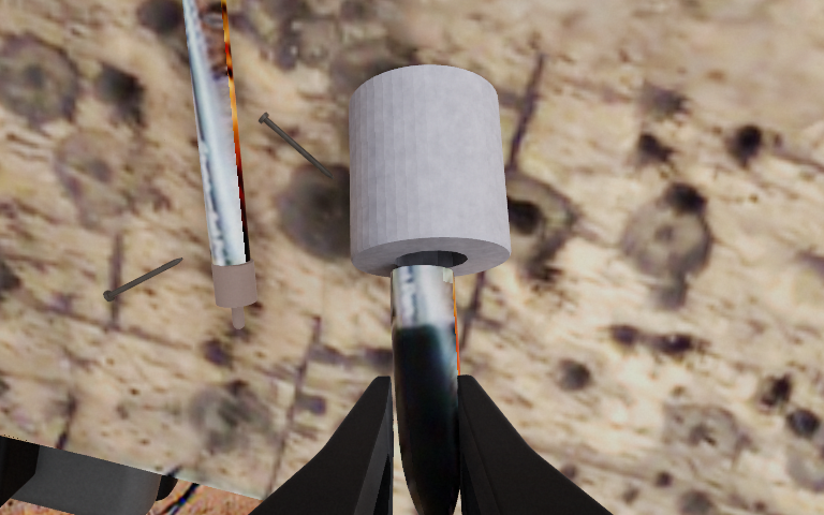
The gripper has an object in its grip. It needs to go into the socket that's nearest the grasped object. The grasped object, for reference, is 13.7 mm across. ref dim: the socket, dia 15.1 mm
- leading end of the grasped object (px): (421, 271)
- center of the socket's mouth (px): (430, 260)
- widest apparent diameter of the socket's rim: 73 px
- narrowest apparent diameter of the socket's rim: 19 px
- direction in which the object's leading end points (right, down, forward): [-0.03, -0.97, 0.25]
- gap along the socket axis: 1.0 mm
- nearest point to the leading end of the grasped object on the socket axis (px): (431, 265)
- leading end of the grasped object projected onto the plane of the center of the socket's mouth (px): (421, 267)
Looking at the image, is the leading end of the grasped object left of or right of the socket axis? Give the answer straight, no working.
left
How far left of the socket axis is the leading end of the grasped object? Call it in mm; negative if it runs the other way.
1.9
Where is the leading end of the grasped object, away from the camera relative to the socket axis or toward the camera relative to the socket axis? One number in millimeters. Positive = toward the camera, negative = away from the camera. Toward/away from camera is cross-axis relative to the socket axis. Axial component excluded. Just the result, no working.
-4.8
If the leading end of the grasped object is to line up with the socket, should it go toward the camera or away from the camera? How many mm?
4.8 mm toward
